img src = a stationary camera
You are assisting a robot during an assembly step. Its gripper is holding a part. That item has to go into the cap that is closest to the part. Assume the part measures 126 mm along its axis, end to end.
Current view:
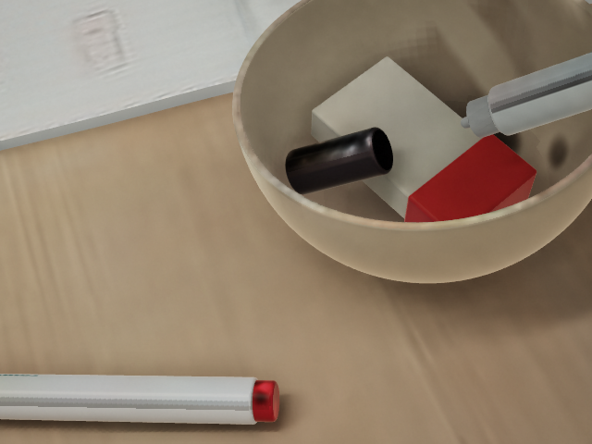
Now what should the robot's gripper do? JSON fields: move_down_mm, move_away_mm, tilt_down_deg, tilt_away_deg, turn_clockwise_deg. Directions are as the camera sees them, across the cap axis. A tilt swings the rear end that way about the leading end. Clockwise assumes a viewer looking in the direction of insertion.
{"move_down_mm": 1.4, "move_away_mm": -4.5, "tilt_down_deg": 3, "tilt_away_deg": 7, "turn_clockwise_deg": 0}

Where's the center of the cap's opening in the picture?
[382, 149]

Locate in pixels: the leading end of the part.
[461, 124]

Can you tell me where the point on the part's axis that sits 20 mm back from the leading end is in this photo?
[520, 104]

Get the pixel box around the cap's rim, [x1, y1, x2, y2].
[372, 129, 392, 170]

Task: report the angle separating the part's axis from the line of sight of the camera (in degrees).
63

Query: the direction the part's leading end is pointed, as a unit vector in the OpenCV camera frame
[-0.77, 0.24, 0.59]

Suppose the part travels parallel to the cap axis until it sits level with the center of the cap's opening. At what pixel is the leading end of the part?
[387, 144]
